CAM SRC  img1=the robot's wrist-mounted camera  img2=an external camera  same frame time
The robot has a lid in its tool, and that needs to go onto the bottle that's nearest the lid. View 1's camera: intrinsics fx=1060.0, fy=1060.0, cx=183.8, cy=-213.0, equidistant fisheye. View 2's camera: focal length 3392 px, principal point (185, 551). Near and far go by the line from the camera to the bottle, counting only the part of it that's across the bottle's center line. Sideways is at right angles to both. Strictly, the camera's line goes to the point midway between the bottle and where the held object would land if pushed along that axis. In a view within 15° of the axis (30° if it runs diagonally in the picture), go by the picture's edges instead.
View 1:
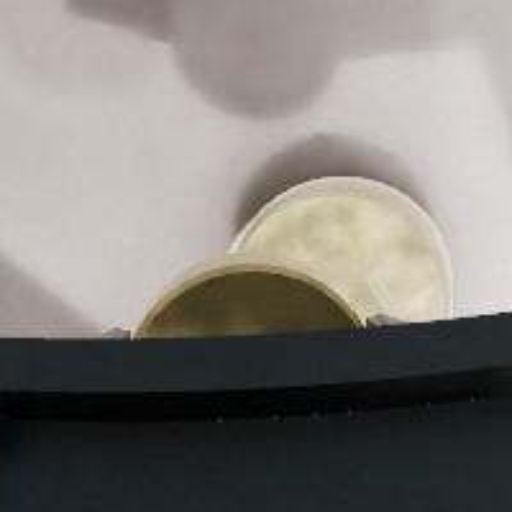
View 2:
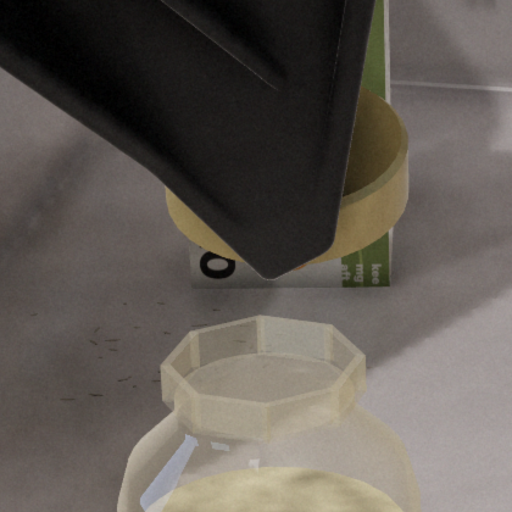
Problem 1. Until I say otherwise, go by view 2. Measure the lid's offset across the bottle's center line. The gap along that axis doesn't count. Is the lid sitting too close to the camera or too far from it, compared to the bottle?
Too far

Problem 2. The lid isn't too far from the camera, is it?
Yes, it is.

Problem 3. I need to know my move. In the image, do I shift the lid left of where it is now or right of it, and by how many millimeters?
Left of it, 4.7 mm

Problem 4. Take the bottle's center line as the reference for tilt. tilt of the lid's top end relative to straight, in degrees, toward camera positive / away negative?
+12°

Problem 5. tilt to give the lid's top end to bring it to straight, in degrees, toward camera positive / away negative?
-12°
